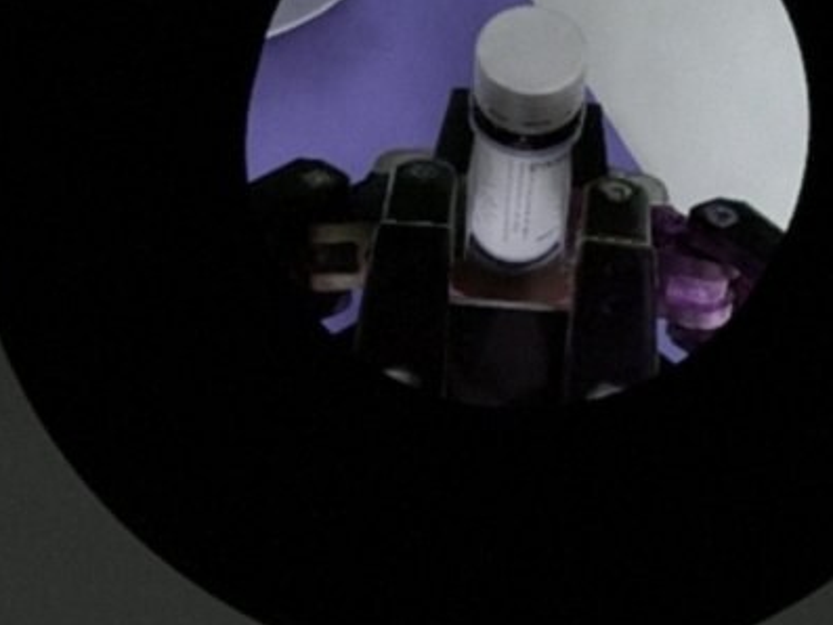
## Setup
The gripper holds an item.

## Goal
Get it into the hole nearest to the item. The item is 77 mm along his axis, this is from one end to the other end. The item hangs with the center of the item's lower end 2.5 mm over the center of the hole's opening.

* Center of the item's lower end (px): (516, 226)
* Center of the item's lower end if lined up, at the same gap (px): (516, 215)

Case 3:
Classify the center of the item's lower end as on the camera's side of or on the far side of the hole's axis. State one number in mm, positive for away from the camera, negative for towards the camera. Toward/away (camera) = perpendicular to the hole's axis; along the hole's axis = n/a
-3

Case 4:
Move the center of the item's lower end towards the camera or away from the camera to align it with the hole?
Away

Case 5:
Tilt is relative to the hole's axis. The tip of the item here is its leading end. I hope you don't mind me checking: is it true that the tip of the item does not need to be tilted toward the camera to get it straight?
Yes
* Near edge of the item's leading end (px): (512, 267)
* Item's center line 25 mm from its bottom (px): (520, 181)
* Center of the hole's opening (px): (516, 218)
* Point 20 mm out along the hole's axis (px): (519, 188)
